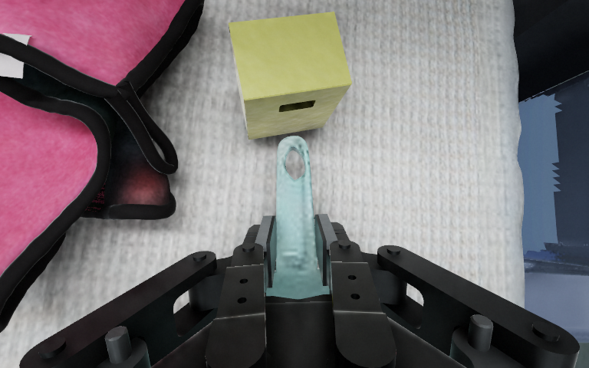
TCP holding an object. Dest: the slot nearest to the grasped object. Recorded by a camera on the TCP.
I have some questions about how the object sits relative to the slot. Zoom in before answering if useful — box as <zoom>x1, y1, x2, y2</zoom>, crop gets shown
<zoom>210, 60, 430, 280</zoom>
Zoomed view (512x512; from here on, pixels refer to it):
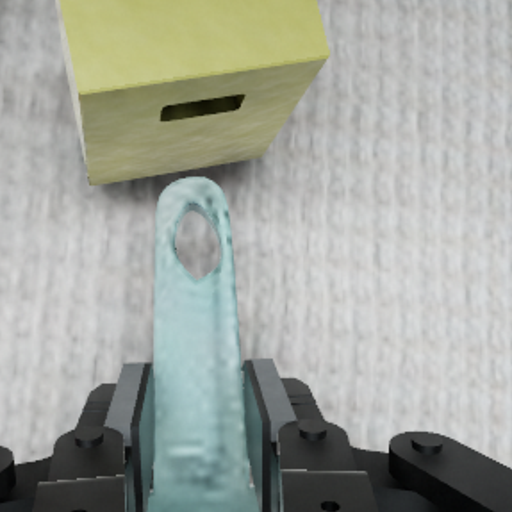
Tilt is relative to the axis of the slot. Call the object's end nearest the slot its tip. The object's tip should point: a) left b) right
a
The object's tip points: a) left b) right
b
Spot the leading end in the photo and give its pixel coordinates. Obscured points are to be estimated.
[192, 181]
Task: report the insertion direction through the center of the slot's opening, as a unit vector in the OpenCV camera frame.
[-0.21, -0.97, 0.11]
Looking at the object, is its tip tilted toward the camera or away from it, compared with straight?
away
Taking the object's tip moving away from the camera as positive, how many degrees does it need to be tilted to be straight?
-5°
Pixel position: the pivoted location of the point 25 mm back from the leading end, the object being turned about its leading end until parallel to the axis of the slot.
[212, 274]
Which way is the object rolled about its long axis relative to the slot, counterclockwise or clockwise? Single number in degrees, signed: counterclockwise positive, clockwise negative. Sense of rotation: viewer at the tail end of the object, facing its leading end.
+7
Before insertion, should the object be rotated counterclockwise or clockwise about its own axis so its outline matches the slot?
Clockwise
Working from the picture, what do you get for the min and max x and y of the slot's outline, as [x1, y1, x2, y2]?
[159, 93, 246, 122]
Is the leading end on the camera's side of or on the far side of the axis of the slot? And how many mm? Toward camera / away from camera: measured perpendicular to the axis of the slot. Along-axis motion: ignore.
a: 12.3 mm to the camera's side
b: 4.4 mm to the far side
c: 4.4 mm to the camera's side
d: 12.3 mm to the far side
d
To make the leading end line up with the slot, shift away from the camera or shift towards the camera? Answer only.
Towards
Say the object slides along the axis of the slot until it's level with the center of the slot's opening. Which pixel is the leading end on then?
[181, 131]
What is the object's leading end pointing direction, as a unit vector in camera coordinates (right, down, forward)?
[-0.04, -0.98, 0.18]
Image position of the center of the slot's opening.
[202, 108]
